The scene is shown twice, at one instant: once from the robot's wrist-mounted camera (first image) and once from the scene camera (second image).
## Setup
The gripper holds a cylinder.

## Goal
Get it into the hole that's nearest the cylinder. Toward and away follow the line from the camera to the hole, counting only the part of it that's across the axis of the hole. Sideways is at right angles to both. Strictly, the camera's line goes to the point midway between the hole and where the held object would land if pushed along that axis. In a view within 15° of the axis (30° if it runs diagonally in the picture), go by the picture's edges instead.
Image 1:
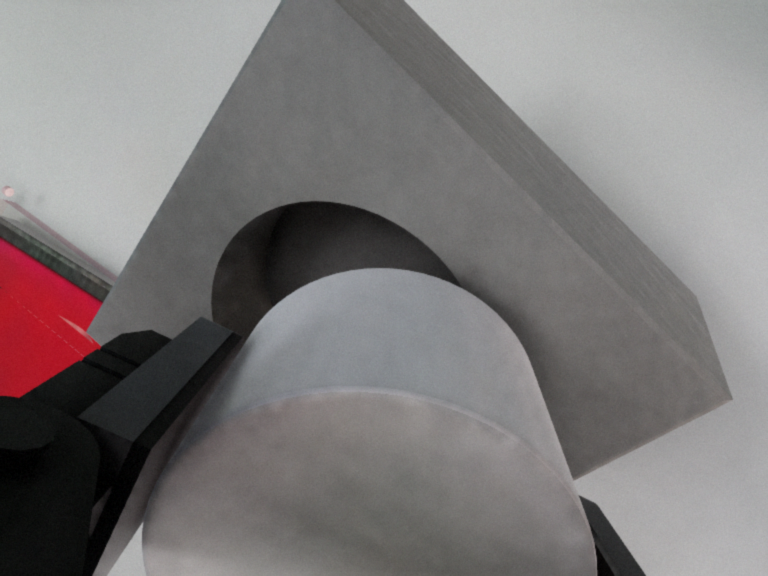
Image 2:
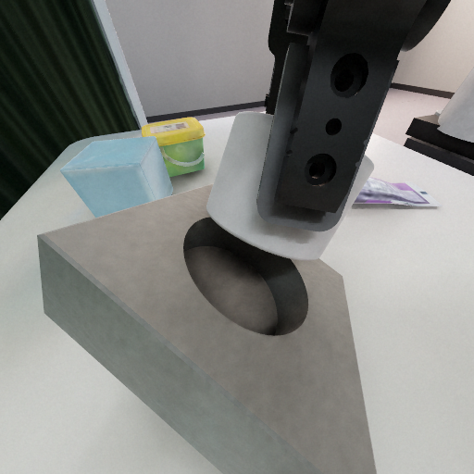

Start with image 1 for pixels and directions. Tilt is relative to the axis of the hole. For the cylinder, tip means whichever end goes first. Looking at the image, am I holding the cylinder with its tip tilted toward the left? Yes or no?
Yes
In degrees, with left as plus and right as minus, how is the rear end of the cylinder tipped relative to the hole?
-12°
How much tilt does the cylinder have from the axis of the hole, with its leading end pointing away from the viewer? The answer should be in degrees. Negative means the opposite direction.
11
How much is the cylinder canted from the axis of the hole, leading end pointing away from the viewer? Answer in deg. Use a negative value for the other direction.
11
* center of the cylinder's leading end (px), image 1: x=384, y=406
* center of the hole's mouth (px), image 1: x=337, y=344
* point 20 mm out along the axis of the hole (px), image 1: x=288, y=403
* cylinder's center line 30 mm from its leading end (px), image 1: x=369, y=538
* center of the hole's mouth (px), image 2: x=251, y=263
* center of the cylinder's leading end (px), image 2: x=262, y=228
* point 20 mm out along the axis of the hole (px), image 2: x=280, y=229
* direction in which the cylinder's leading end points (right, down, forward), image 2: [-0.36, 0.87, 0.35]
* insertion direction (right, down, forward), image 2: [-0.49, 0.69, 0.53]
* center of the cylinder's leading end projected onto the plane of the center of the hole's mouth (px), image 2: x=251, y=242
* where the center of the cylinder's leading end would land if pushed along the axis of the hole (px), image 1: x=401, y=376
